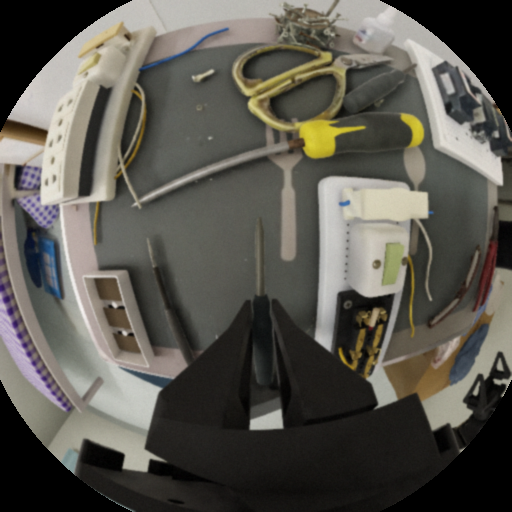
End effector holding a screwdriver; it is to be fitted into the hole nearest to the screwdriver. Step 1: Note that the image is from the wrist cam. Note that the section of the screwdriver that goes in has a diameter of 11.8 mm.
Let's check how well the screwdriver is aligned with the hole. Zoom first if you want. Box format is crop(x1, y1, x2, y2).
crop(210, 330, 310, 430)
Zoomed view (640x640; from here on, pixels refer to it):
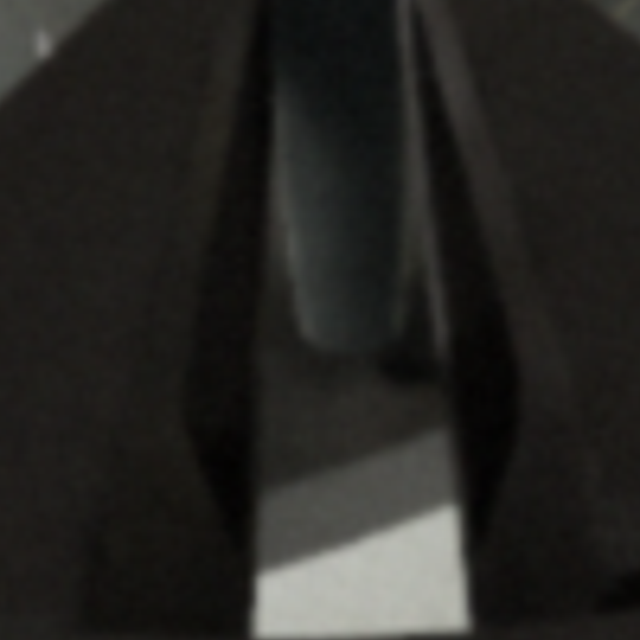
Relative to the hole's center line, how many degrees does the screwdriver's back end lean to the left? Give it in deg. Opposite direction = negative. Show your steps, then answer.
Leading end at (352, 334)
30 mm back along its center line: (344, 109)
If it were straight, that would be at (345, 137)
The difference has a component of 1.8 px to the left
At about 10.68 px/mm, that's 1.8 / 10.68 = 0.2 mm
Its back end leans asin(0.2 / 30) = 0° that way
Answer: 0
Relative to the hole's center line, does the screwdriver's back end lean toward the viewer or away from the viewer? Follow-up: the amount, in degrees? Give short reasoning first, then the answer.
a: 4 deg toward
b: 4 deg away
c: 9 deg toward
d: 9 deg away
Leading end at (352, 334)
30 mm back along its center line: (344, 109)
If it were straight, that would be at (345, 137)
The difference has a component of 30.9 px away from the viewer
At about 6.85 px/mm, that's 30.9 / 6.85 = 4.5 mm
Its back end leans asin(4.5 / 30) = 9° that way, so its leading end points toward the viewer
Answer: d
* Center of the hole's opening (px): (417, 336)
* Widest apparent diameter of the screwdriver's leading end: 91 px
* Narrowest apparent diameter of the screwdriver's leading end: 58 px
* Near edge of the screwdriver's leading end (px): (351, 363)
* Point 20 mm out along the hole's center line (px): (419, 213)
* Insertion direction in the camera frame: [0.05, 0.97, 0.25]
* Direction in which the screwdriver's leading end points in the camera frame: [0.05, 0.99, 0.10]
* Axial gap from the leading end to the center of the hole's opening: 0.8 mm
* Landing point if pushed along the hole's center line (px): (352, 338)
